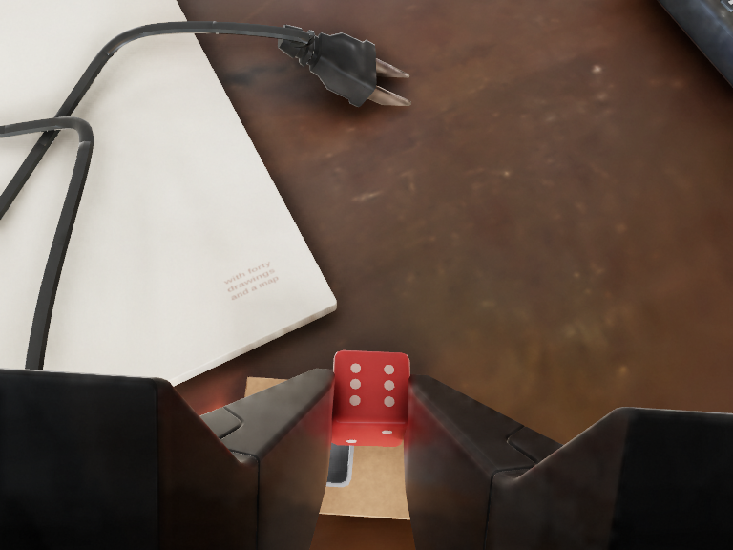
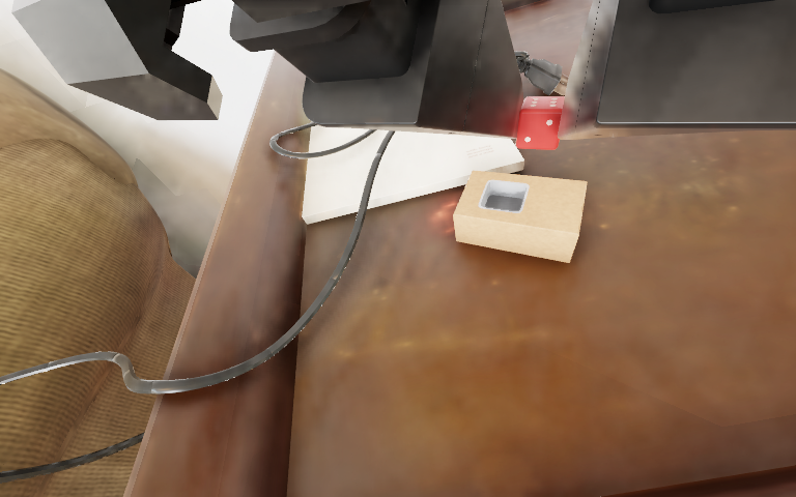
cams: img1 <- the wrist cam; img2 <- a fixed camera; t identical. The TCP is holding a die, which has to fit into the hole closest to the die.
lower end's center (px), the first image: [366, 412]
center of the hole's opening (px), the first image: [315, 443]
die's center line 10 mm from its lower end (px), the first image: [370, 393]
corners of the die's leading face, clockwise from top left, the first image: [332, 377], [400, 380], [402, 449], [329, 446]
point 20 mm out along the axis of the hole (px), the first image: [313, 433]
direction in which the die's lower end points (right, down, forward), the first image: [-0.07, 0.55, 0.83]
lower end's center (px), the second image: [537, 142]
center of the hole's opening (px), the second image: [503, 195]
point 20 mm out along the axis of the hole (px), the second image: [505, 157]
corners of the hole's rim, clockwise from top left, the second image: [489, 180], [527, 184], [519, 212], [479, 206]
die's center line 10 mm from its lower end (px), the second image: [542, 114]
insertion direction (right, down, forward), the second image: [0.22, 0.60, 0.77]
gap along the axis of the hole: 24.8 mm
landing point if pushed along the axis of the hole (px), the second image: [530, 192]
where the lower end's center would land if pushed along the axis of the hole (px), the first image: [360, 428]
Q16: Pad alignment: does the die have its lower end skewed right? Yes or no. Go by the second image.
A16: no
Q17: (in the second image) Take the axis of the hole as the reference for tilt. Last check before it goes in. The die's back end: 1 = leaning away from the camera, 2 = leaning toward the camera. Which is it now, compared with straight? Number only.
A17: 1
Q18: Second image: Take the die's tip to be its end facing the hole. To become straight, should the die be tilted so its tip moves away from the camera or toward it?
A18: It should be tilted so its tip moves away from the camera.
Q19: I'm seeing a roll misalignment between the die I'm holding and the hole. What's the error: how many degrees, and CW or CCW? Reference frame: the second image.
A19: 2° CCW
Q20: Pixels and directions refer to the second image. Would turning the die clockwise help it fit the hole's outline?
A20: Yes.
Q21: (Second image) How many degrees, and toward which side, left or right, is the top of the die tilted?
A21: 2 degrees, right
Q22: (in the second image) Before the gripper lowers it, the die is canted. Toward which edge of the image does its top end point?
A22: Right
